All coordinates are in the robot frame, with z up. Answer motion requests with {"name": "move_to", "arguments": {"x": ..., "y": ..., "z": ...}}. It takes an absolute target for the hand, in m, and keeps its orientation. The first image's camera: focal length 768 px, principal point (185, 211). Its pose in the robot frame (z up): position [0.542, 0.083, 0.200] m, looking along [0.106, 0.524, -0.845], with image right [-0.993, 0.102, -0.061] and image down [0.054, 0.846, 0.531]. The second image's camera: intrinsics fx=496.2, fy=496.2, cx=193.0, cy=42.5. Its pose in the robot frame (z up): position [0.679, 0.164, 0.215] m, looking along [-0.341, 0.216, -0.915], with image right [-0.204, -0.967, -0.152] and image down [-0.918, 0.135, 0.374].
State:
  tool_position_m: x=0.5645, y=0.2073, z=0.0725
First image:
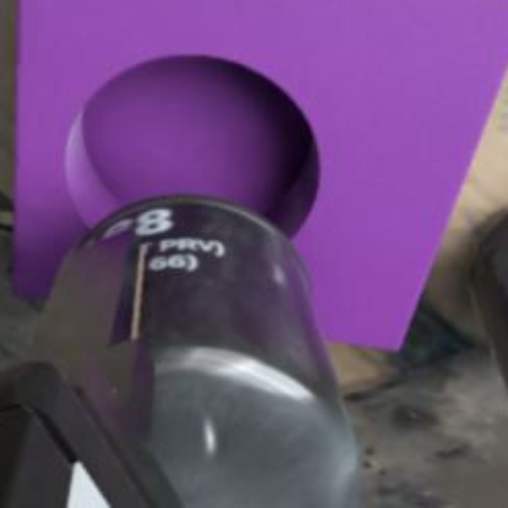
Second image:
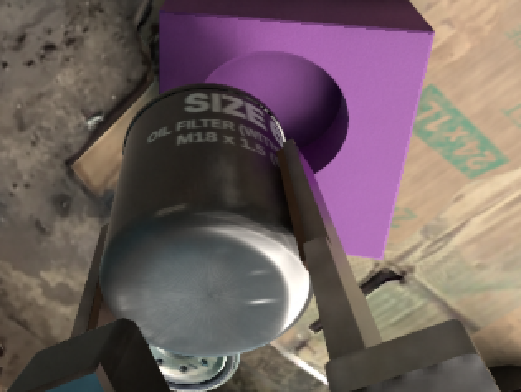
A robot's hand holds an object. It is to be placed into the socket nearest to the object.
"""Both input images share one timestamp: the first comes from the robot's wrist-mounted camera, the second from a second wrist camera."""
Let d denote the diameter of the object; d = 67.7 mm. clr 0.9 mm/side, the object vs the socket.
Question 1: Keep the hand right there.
{"name": "move_to", "arguments": {"x": 0.5645, "y": 0.2073, "z": 0.0725}}

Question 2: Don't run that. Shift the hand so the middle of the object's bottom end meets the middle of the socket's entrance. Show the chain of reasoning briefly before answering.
Now at x=0.5645, y=0.2073, z=0.0725
Move by x=-0.0033, y=-0.0264, z=-0.0242
x: 0.5645 - 0.0033 = 0.5612
y: 0.2073 - 0.0264 = 0.1809
z: 0.0725 - 0.0242 = 0.0483
Answer: {"name": "move_to", "arguments": {"x": 0.5612, "y": 0.1809, "z": 0.0483}}
